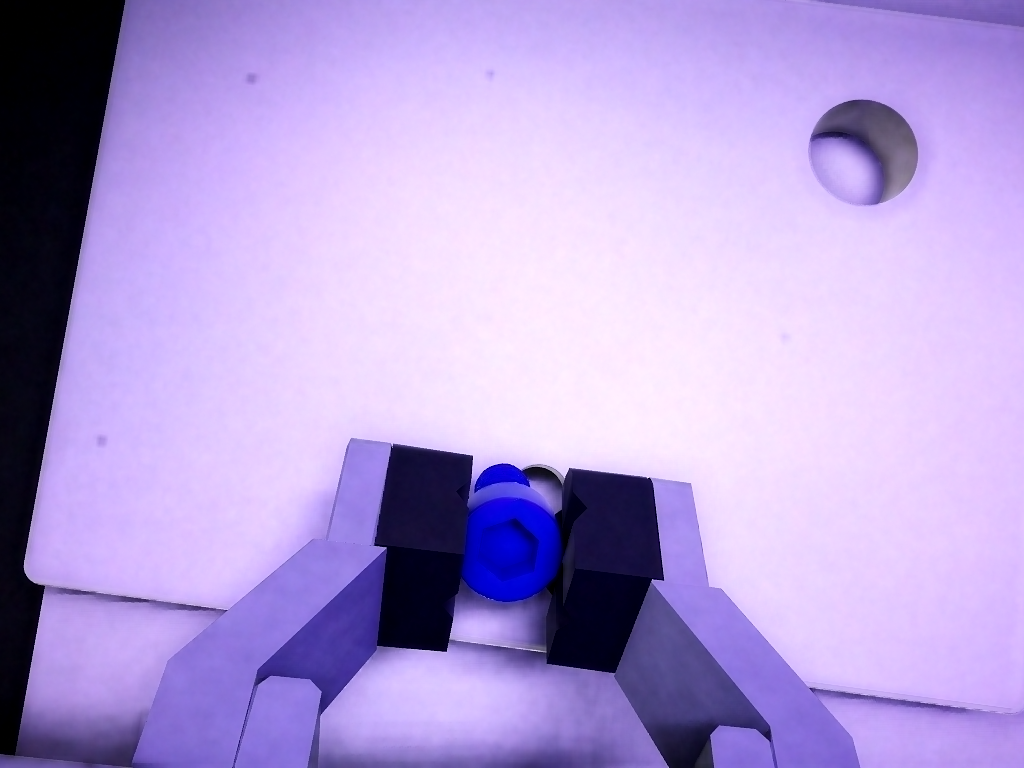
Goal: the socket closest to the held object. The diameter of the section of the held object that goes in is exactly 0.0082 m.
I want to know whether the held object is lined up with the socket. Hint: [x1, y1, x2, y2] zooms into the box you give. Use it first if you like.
[390, 380, 600, 590]
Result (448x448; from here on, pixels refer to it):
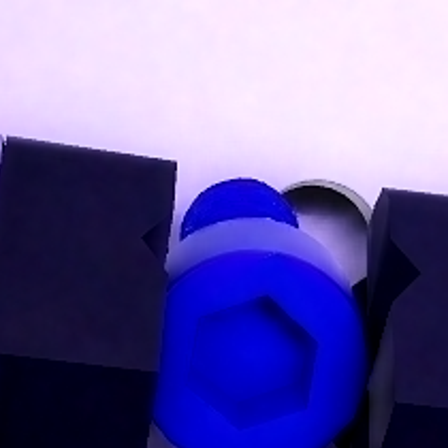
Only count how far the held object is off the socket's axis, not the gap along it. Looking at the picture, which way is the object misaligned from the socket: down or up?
Up
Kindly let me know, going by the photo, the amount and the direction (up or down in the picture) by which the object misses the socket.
Up, 0.7 mm
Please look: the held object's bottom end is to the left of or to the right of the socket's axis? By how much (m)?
left, 0.0054 m
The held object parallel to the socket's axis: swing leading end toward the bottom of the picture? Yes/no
yes
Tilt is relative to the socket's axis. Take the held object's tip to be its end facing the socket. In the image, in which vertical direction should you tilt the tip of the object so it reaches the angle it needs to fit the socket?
Down
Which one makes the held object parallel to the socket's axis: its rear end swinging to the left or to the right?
left
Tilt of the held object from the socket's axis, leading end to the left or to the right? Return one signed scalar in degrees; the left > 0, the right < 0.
+2
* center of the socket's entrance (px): [317, 245]
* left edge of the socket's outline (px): [252, 245]
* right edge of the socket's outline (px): [381, 245]
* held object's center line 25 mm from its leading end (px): [254, 342]
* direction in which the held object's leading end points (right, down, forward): [-0.04, -0.13, 0.99]
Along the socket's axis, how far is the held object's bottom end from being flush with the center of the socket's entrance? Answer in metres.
Can't tell exactly when looking along the axis: about 0.0000 to 0.0130 m. A side view would help.
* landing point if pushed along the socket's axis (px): [240, 236]
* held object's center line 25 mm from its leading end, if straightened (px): [235, 238]
